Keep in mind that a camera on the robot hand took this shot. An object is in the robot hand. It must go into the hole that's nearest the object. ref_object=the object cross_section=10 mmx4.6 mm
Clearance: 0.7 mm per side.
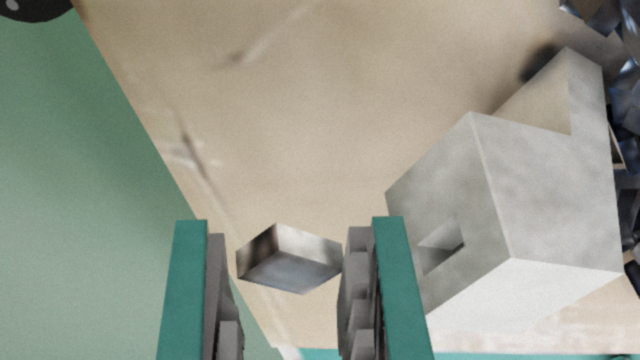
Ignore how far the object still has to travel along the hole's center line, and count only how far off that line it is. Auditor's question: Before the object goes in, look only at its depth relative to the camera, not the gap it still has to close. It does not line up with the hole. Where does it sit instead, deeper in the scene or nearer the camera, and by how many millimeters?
Deeper in the scene, 4.4 mm
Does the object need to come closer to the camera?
Yes.
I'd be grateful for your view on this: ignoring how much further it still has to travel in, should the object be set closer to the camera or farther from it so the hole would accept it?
closer
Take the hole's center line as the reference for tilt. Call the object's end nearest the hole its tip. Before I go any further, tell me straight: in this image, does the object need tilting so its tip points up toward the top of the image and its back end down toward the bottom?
Yes
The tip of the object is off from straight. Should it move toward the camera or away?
toward
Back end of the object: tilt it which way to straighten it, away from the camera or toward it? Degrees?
Away from the camera, 11°
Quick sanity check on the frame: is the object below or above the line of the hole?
Below
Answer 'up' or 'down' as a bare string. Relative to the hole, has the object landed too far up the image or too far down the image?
down
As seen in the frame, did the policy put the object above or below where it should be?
Below
